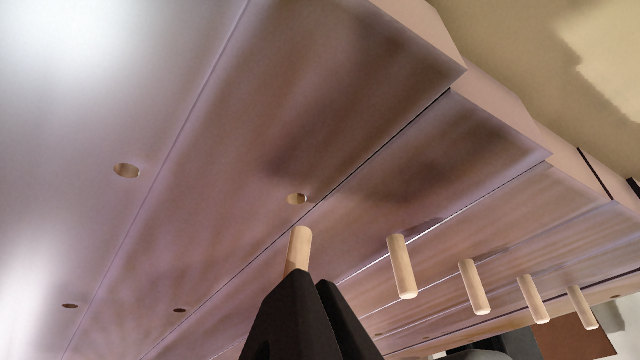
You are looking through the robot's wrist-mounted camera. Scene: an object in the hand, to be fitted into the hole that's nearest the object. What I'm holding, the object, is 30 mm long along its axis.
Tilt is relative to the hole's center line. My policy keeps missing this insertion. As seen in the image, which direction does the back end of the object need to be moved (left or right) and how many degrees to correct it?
Right, 11 degrees

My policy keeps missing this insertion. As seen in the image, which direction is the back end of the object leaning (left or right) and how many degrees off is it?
Left, 11 degrees

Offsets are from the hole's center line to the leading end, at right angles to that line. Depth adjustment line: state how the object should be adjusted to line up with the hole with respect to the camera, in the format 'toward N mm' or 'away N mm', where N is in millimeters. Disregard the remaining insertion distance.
toward 3.7 mm

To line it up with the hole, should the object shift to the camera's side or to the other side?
the camera's side

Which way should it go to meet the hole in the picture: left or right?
Left
